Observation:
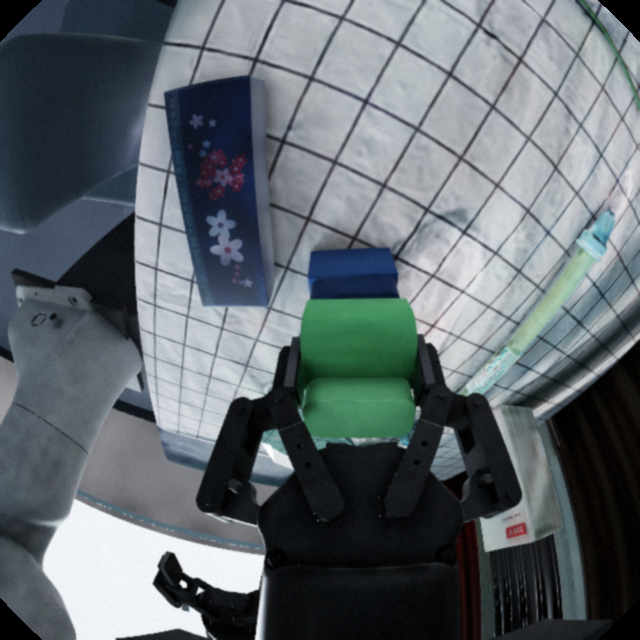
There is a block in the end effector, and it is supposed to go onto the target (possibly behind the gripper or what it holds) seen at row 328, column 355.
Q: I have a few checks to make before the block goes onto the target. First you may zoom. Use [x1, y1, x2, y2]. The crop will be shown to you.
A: [230, 230, 470, 470]
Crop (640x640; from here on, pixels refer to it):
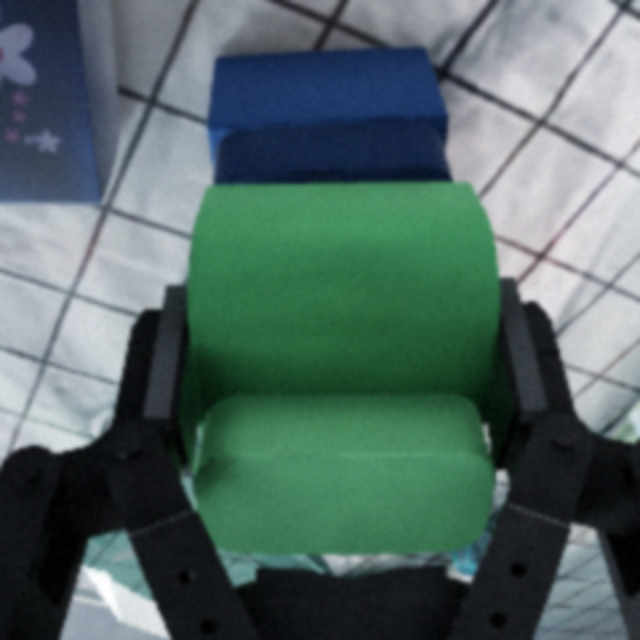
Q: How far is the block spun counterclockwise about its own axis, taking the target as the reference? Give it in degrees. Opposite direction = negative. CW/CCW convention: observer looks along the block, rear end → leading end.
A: -1.2
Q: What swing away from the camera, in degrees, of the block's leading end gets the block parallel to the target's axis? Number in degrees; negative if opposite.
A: -18.0
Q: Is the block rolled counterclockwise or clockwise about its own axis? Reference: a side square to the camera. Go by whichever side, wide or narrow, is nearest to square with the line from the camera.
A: clockwise
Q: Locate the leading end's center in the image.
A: [339, 300]
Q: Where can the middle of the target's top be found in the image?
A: [334, 262]
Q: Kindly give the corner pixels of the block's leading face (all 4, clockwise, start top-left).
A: [205, 184], [471, 181], [452, 399], [222, 402]
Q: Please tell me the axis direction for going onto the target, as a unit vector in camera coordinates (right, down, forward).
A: [0.03, -0.67, 0.74]
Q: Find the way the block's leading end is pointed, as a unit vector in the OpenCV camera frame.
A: [0.08, -0.42, 0.91]
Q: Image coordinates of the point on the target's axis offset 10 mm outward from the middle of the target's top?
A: [337, 290]
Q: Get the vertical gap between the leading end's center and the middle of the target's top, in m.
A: 0.0127 m
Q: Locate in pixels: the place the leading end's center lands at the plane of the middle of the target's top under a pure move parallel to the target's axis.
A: [336, 265]
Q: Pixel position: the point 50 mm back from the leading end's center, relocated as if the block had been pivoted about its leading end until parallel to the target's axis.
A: [351, 476]
